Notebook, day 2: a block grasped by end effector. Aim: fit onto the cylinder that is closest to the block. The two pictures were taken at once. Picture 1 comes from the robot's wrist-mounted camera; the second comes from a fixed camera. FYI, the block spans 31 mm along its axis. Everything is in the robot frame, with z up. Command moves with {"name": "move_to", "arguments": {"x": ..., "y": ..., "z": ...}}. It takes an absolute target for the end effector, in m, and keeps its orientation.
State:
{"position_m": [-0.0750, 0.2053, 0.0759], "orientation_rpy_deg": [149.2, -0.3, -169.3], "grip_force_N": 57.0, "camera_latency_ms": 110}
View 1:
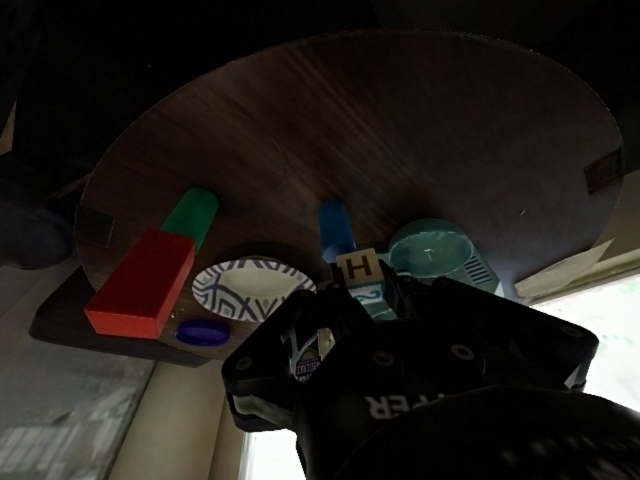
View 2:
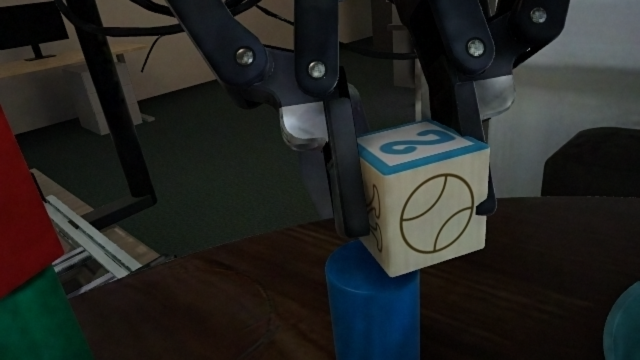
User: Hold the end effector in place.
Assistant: {"name": "move_to", "arguments": {"x": -0.0750, "y": 0.2053, "z": 0.0759}}
